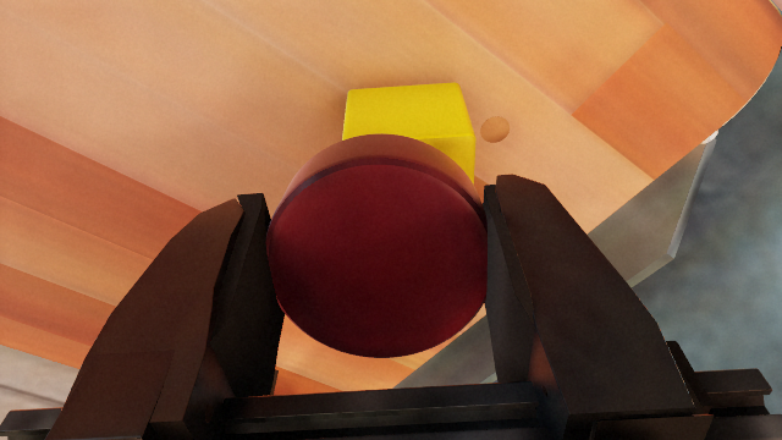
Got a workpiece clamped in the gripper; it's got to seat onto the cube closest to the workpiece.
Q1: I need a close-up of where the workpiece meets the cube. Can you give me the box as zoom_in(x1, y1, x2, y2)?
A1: zoom_in(200, 20, 560, 380)
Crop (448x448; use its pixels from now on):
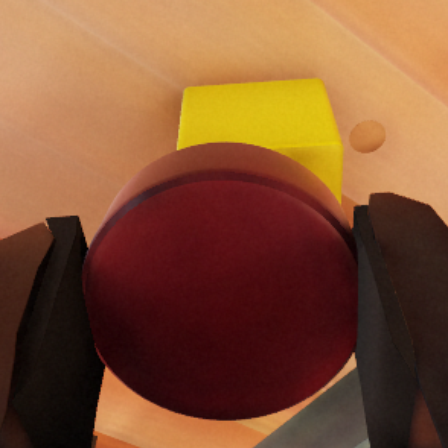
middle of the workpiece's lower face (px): (226,260)
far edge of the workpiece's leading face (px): (232,363)
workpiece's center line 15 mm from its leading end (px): (224,306)
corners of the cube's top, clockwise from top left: (175,155), (344,145), (338,270), (193,278)
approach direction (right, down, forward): [-0.02, -0.63, 0.78]
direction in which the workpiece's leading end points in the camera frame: [0.01, -0.43, 0.90]
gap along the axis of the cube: 14.9 mm
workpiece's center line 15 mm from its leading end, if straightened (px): (227,325)
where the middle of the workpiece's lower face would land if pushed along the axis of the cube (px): (226,209)
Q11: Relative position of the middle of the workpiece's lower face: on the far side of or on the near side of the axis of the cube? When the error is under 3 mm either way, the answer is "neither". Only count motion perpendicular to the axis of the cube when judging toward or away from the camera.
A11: neither
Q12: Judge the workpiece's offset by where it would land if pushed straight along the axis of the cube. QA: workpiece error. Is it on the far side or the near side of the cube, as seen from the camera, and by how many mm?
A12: Near side, 2.1 mm
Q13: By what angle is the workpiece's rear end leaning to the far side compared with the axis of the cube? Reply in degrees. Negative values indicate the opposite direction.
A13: -13.4
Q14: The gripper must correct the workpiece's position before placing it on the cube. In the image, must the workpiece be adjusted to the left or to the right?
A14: To the right
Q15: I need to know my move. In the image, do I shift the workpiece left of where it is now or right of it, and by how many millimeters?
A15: Right of it, 6.8 mm
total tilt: 13.4 degrees
